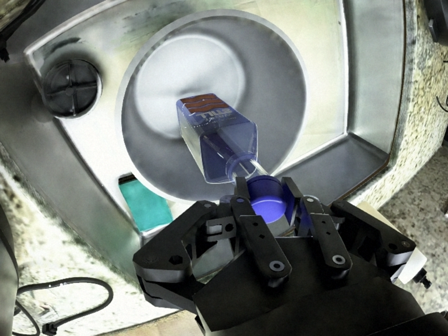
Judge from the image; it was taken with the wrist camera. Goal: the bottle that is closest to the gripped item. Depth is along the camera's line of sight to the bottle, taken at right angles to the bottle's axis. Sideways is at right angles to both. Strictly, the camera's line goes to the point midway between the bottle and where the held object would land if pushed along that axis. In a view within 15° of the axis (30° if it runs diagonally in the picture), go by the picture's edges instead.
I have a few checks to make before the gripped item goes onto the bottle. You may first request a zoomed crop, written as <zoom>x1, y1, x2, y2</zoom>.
<zoom>210, 160, 310, 260</zoom>
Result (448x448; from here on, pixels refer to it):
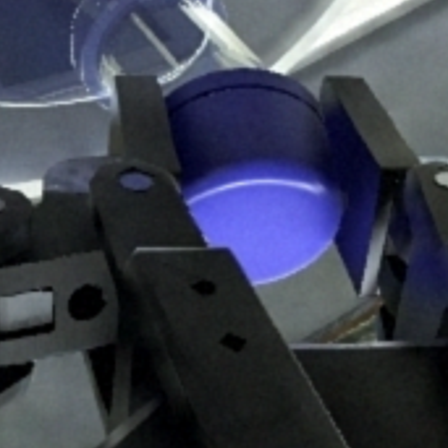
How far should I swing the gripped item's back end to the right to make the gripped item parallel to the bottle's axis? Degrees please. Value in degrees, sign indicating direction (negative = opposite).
21
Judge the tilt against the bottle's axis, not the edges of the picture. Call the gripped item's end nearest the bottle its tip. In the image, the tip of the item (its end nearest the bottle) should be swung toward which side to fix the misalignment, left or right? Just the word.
left
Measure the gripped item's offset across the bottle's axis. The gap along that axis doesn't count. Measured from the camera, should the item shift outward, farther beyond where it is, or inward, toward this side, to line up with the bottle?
Outward
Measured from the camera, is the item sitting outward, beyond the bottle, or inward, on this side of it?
Inward
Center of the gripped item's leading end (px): (234, 136)
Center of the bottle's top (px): (208, 109)
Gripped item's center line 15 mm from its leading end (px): (244, 200)
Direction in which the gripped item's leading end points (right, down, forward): [0.01, -0.63, 0.78]
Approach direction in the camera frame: [-0.37, -0.52, 0.77]
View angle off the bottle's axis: 48 deg
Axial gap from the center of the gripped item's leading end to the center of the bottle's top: 11 mm
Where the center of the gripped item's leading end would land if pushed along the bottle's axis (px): (205, 101)
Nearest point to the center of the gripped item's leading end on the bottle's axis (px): (237, 144)
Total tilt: 23 deg
